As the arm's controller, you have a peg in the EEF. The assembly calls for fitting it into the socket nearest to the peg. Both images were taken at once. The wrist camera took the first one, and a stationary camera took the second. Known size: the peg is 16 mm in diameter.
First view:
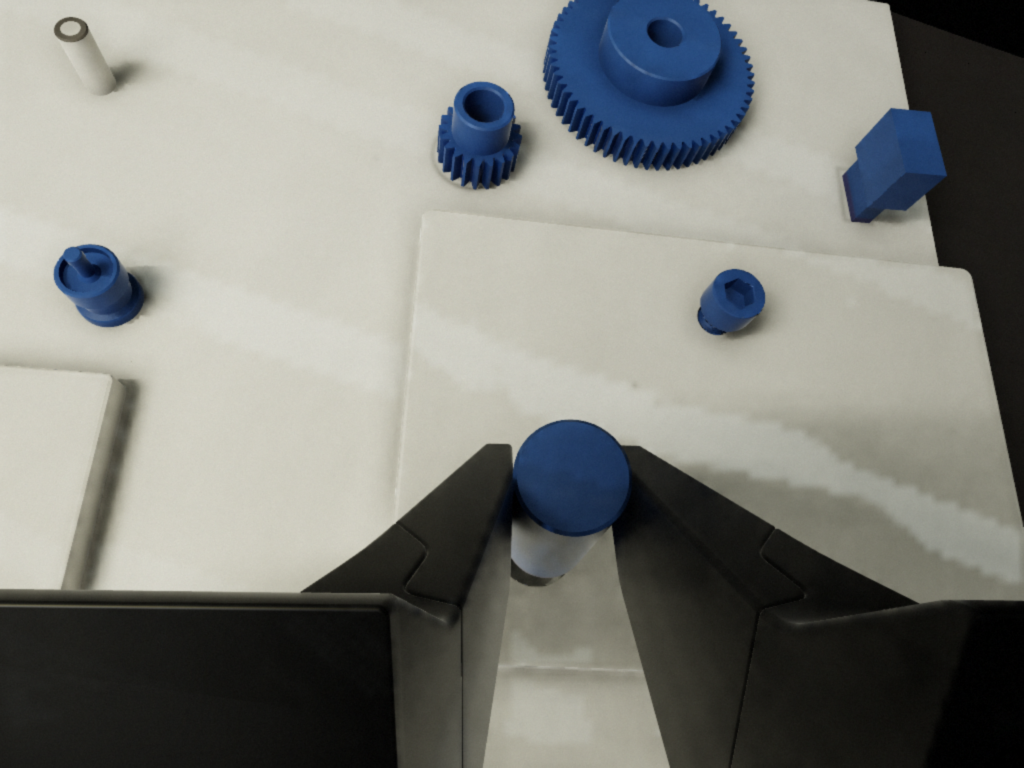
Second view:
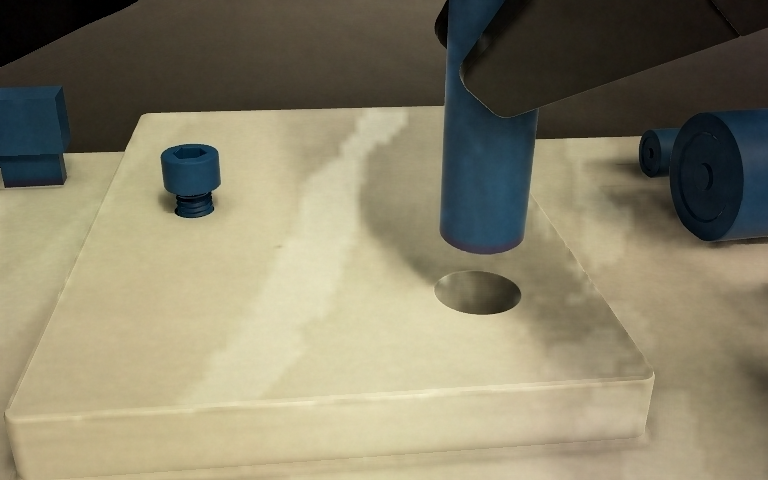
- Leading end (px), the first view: [545, 536]
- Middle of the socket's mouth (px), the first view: [536, 545]
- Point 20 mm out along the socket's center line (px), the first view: [554, 532]
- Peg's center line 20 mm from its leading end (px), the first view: [554, 517]
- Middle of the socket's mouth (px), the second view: [477, 291]
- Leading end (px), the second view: [481, 232]
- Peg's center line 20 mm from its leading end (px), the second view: [489, 136]
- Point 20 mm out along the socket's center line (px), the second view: [484, 198]
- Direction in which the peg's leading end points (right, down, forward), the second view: [0.00, 0.83, 0.55]
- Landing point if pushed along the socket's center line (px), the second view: [477, 292]
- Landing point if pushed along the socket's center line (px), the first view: [534, 544]
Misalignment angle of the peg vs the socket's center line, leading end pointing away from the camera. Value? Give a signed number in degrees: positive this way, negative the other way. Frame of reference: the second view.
7
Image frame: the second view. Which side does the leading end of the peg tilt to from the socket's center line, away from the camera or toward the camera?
Away
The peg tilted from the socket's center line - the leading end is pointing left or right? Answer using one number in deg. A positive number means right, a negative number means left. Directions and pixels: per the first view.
6
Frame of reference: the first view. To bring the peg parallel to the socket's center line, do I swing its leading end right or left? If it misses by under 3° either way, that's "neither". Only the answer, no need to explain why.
Left
